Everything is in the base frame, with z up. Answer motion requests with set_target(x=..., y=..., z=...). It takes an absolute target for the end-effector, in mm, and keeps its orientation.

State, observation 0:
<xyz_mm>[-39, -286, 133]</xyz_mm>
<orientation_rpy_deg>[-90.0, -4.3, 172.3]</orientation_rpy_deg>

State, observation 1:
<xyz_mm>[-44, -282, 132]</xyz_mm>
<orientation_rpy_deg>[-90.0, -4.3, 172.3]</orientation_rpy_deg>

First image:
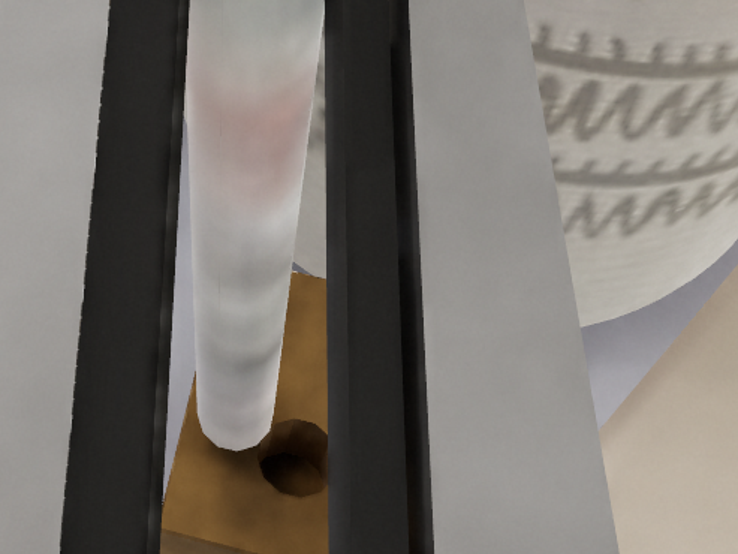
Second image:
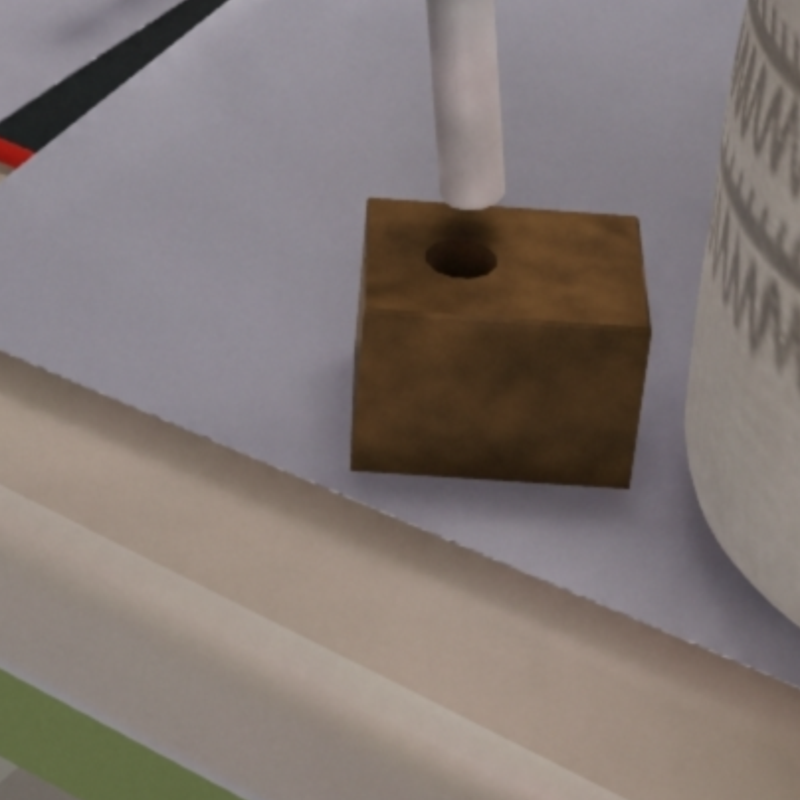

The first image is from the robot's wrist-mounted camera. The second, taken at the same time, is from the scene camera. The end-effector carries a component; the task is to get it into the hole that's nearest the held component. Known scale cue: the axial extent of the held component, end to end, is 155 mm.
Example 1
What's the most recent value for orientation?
[-90.0, -4.3, 172.3]
